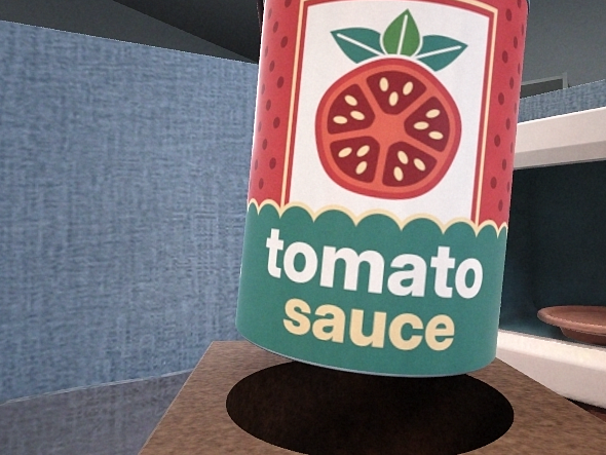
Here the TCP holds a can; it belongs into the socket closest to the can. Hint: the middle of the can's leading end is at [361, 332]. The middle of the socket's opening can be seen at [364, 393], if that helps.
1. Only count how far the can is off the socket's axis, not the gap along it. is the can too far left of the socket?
yes
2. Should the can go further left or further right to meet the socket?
right
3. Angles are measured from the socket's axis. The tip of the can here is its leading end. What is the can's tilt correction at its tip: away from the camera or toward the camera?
The tip needs 2° toward the camera.
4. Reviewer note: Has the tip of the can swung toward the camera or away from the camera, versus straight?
The tip has swung 2° away from the camera.
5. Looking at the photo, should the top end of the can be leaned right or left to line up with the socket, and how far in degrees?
Left, 5°
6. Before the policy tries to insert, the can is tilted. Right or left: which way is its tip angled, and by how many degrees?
Left, 5 degrees
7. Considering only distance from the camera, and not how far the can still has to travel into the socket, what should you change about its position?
Move it closer to the camera
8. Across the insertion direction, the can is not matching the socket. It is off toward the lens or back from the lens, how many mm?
Back from the lens, 7.3 mm.
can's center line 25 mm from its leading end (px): [370, 234]
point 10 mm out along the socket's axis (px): [364, 351]
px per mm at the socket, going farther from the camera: 1.5
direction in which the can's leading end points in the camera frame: [-0.09, 1.00, -0.01]
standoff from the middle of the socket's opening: 12.8 mm
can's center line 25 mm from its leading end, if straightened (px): [361, 234]
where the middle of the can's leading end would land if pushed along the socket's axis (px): [361, 383]
